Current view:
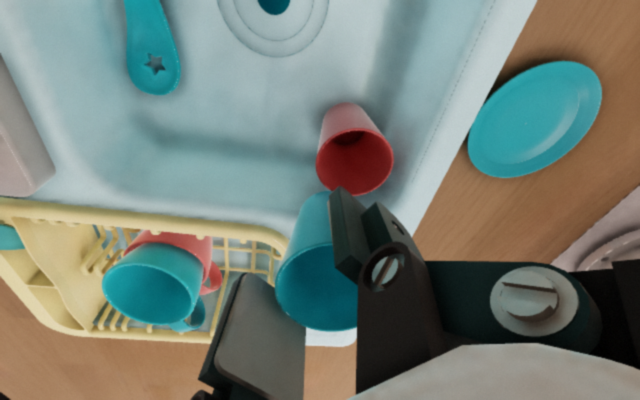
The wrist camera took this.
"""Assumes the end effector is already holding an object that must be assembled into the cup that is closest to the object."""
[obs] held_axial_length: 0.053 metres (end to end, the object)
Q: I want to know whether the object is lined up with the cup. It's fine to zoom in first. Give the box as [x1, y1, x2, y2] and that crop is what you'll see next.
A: [190, 90, 500, 400]
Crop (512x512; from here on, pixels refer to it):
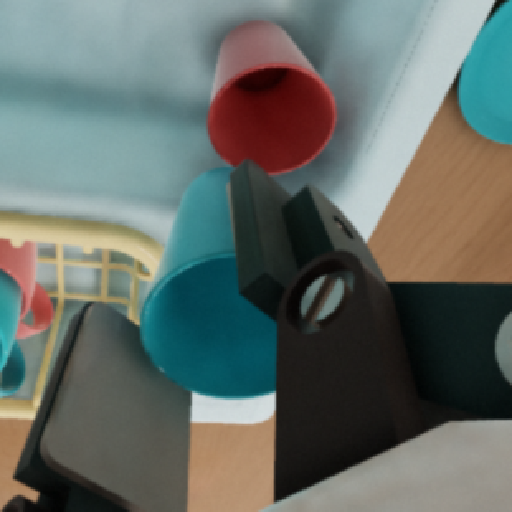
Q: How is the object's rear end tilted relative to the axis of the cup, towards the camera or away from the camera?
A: towards
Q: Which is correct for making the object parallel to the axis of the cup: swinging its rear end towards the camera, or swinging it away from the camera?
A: away
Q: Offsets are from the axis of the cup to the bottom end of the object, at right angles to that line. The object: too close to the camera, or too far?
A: Too far
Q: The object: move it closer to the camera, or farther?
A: Closer
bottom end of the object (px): [228, 210]
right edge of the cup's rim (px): [333, 115]
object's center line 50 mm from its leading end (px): [236, 321]
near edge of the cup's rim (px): [266, 67]
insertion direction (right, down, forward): [-0.02, -0.62, 0.79]
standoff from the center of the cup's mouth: 18.2 mm
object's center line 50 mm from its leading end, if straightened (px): [238, 353]
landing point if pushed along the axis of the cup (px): [226, 176]
